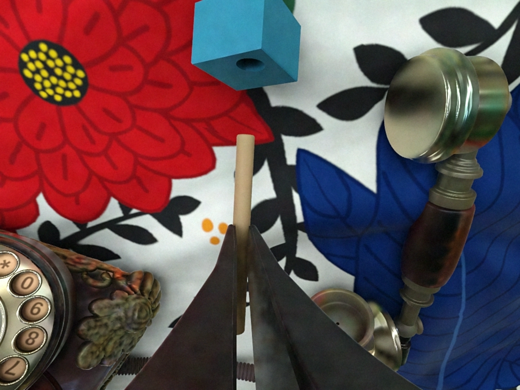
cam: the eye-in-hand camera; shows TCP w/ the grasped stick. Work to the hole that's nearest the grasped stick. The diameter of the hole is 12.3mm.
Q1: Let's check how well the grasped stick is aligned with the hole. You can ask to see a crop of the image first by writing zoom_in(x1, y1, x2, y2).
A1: zoom_in(160, 0, 370, 210)
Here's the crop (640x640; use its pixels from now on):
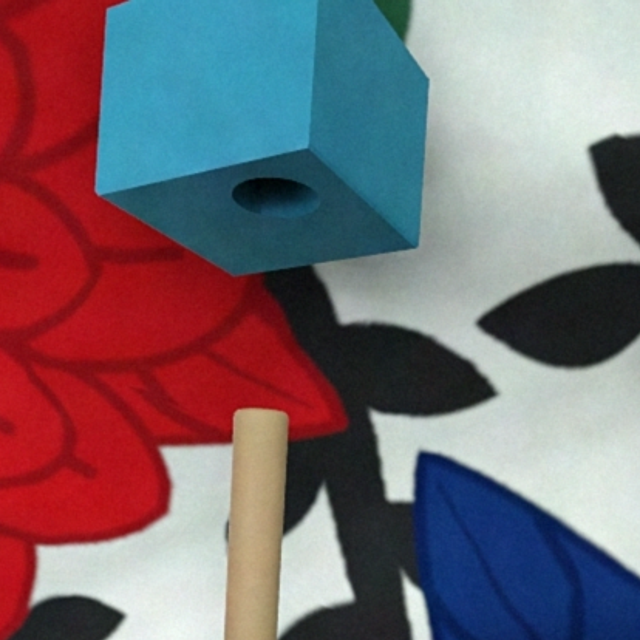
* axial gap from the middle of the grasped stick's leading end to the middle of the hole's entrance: 29 mm
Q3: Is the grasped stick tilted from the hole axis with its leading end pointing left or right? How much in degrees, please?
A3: 1° left
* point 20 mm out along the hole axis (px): (267, 342)
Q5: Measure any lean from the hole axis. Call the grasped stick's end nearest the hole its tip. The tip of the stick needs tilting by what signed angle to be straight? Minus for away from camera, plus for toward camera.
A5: -5°
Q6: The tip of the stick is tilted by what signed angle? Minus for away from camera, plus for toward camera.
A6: +5°
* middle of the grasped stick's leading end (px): (261, 411)
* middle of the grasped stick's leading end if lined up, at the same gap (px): (263, 405)
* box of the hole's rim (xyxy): [231, 177, 320, 217]
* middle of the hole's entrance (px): (276, 198)
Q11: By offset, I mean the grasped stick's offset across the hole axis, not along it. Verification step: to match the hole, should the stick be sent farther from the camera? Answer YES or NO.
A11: NO
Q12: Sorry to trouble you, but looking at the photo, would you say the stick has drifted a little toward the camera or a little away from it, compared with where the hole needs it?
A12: away
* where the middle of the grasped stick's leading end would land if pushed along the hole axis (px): (274, 211)
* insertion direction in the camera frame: [0.06, -1.00, 0.00]
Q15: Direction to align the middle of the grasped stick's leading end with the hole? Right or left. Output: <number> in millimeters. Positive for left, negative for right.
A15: 0
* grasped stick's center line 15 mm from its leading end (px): (256, 516)
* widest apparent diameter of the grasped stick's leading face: 54 px
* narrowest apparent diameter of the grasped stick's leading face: 7 px
